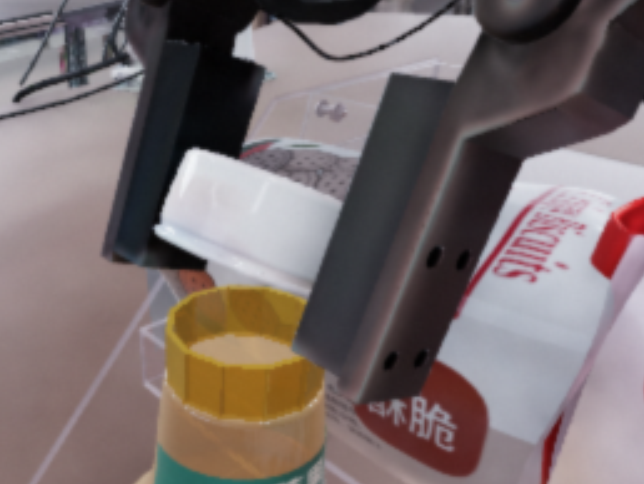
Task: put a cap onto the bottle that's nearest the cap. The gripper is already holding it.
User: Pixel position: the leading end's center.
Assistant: (245,268)
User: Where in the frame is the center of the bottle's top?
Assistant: (245,322)
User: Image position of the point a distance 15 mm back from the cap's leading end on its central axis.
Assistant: (278,194)
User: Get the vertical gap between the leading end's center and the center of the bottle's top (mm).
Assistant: 12.3 mm
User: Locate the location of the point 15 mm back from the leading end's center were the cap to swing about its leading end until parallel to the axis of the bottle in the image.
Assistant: (250,194)
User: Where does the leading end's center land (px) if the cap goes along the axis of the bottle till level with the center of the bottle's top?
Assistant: (242,321)
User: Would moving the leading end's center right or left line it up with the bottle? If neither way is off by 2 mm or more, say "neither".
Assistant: neither
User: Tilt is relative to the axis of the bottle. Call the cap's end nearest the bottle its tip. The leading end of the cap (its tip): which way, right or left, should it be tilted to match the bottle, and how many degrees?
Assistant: Right, 20°
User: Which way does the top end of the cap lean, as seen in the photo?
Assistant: Right
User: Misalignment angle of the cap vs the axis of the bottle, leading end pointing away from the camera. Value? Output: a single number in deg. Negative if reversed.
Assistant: -23
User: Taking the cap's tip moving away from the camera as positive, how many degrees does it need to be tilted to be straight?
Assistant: 23°
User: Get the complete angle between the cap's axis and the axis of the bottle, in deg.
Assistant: 30°
